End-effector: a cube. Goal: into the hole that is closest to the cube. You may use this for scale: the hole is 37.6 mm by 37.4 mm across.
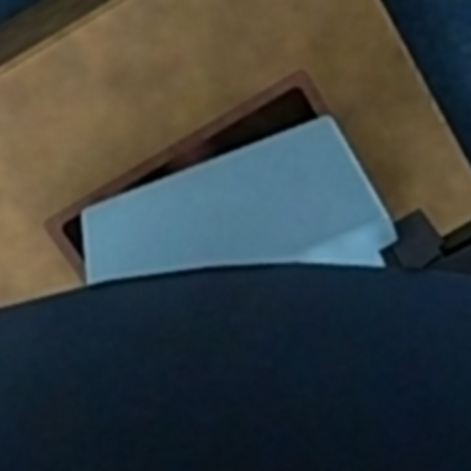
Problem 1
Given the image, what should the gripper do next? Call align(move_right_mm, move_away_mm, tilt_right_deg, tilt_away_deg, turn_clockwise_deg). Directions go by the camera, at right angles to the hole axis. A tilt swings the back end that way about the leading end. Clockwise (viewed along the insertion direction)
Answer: align(0.1, 0.1, 1, 1, -10)
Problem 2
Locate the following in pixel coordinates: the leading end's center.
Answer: (249, 271)
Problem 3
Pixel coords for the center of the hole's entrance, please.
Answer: (246, 260)
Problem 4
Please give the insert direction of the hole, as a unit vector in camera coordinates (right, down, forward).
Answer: [-0.18, -0.39, 0.90]
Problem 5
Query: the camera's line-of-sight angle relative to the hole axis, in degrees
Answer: 26.2°
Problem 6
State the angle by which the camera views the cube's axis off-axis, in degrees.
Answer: 25.8°
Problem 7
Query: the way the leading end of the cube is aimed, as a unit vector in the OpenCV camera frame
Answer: [-0.16, -0.39, 0.91]
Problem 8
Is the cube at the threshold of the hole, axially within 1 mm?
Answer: no
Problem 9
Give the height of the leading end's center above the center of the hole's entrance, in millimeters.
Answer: 4 mm
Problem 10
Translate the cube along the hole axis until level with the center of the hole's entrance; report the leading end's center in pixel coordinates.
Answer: (245, 260)
